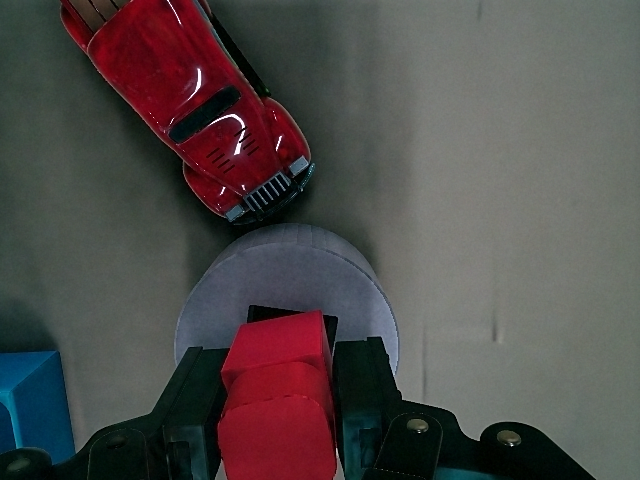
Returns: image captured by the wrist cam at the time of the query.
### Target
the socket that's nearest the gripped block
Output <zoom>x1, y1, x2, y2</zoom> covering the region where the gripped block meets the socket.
<zoom>160, 200, 420, 460</zoom>
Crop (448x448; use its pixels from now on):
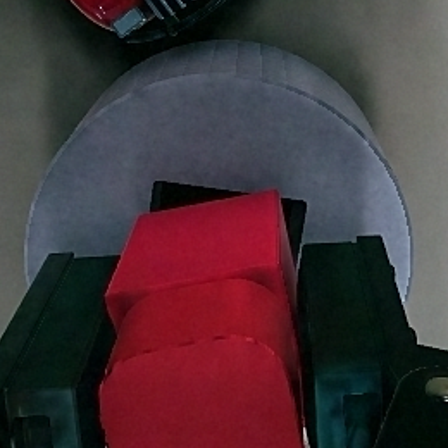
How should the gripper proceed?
Turn the gripped block 20 deg clockwise, as seen from its tail end. Then slide it straight in.
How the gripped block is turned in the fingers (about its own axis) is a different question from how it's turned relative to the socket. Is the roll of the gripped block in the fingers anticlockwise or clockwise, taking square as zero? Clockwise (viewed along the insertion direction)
anticlockwise
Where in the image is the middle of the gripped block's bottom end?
(222, 269)
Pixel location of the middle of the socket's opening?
(220, 264)
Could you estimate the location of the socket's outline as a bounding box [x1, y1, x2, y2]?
[134, 180, 307, 344]
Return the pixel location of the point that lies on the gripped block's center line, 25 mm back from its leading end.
(215, 324)
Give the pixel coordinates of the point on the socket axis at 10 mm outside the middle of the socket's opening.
(218, 284)
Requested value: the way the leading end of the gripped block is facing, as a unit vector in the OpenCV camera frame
[-0.01, -0.18, 0.98]
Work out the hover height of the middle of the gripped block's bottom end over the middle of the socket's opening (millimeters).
2
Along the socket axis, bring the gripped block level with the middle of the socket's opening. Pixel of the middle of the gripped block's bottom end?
(222, 265)
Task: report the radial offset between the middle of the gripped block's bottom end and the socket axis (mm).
1
